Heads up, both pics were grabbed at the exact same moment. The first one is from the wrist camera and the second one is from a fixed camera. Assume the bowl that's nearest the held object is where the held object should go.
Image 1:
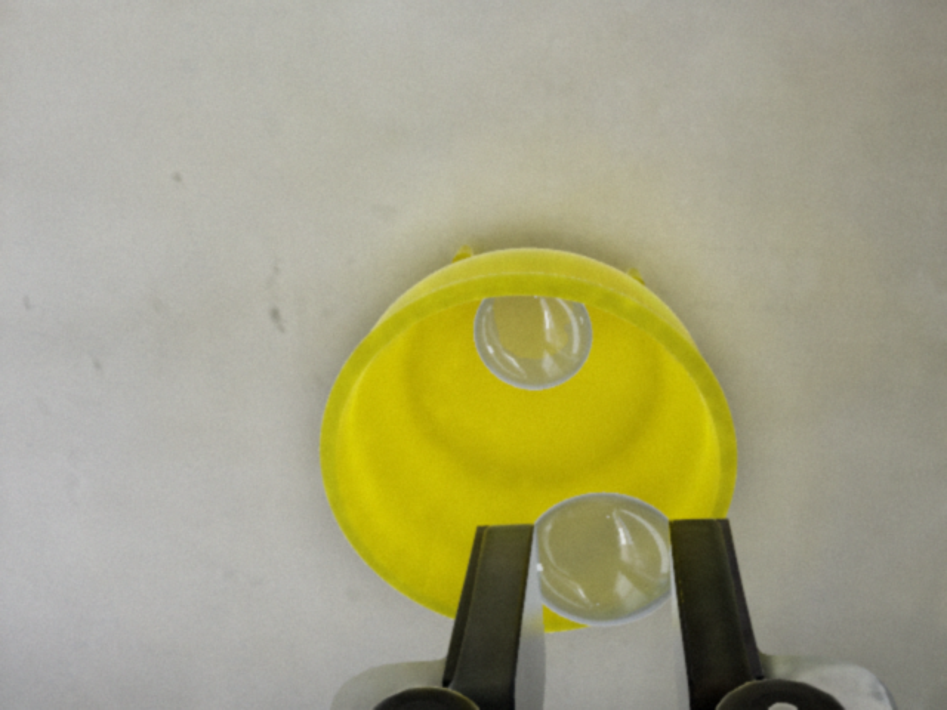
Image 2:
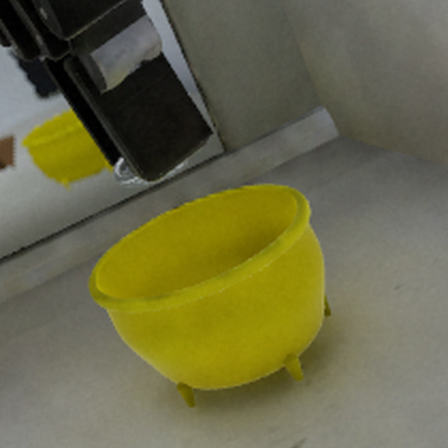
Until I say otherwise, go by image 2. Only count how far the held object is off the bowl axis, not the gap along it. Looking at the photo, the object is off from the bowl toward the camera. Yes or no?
No
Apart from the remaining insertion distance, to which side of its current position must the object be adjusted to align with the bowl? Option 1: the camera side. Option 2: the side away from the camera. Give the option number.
1
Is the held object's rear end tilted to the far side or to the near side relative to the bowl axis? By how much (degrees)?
1 deg to the far side
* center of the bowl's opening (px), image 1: (524, 472)
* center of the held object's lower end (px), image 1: (602, 541)
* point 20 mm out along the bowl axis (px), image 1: (517, 560)
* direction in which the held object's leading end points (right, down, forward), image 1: [0.08, -0.56, 0.83]
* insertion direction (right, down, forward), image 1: [0.09, -0.46, 0.88]
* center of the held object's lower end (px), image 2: (154, 176)
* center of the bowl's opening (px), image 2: (192, 238)
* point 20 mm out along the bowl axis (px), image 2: (161, 169)
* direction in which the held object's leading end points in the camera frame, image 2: [0.32, 0.93, 0.18]
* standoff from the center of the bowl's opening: 16.3 mm
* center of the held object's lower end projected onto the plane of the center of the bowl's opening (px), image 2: (178, 229)
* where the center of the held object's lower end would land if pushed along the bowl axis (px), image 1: (600, 471)
